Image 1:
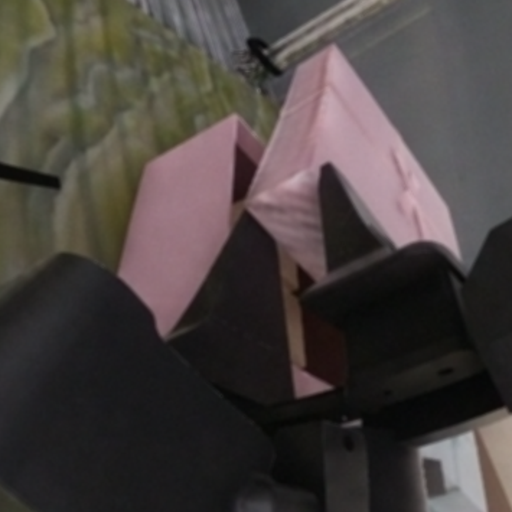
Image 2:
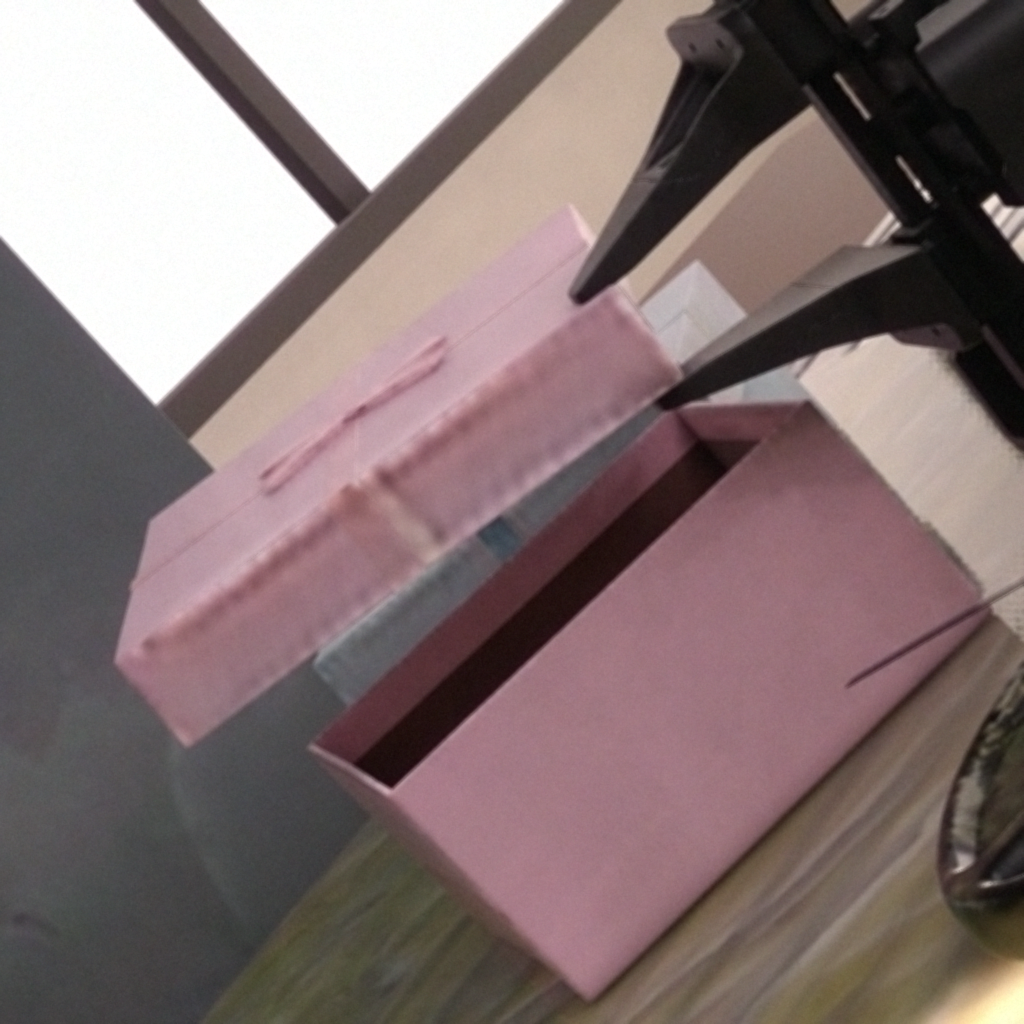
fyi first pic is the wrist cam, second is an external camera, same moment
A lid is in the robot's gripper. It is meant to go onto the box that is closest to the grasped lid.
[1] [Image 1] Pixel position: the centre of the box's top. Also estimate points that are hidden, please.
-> (310, 268)
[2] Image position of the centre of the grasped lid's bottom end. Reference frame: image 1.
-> (362, 220)
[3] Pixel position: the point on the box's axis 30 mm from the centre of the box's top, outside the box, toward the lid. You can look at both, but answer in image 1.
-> (356, 246)
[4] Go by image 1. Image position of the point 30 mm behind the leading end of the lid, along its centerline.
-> (410, 195)
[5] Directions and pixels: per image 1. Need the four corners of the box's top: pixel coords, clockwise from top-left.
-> (235, 110), (350, 238), (386, 416), (221, 327)
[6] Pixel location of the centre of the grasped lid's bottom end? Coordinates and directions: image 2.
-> (426, 497)
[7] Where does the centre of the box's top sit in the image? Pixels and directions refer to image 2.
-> (541, 584)
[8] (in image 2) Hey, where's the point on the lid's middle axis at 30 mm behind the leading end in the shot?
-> (357, 409)
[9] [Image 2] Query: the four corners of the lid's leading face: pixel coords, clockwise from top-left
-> (207, 598), (635, 277), (684, 378), (186, 751)
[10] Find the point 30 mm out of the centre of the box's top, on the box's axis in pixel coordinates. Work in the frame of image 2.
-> (467, 502)
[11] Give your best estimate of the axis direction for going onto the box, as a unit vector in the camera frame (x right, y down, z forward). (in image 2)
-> [0.66, 0.73, 0.15]
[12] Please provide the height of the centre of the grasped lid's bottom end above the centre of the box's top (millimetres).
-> 39.4 mm
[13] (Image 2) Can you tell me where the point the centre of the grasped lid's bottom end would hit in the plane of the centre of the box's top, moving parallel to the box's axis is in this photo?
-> (525, 606)
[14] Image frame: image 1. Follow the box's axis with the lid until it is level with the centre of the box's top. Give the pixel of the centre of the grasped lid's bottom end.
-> (300, 250)
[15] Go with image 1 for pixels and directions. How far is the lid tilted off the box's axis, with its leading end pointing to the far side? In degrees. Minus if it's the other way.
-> 5
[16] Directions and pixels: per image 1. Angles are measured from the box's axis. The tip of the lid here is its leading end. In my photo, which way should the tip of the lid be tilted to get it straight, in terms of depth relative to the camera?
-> Toward the camera
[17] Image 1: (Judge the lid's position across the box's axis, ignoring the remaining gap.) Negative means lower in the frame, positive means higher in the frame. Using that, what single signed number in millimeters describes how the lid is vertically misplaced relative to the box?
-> +11.8 mm
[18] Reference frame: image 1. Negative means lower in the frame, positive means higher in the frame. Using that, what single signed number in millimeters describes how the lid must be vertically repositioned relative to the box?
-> -11.8 mm
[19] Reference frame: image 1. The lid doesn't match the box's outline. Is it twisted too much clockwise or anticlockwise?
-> clockwise
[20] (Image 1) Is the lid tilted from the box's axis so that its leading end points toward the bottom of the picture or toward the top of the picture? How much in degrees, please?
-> 0°
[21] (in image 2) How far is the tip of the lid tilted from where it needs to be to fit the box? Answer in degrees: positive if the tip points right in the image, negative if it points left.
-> -4°
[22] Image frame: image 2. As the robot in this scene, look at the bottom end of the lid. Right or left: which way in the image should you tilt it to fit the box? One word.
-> right
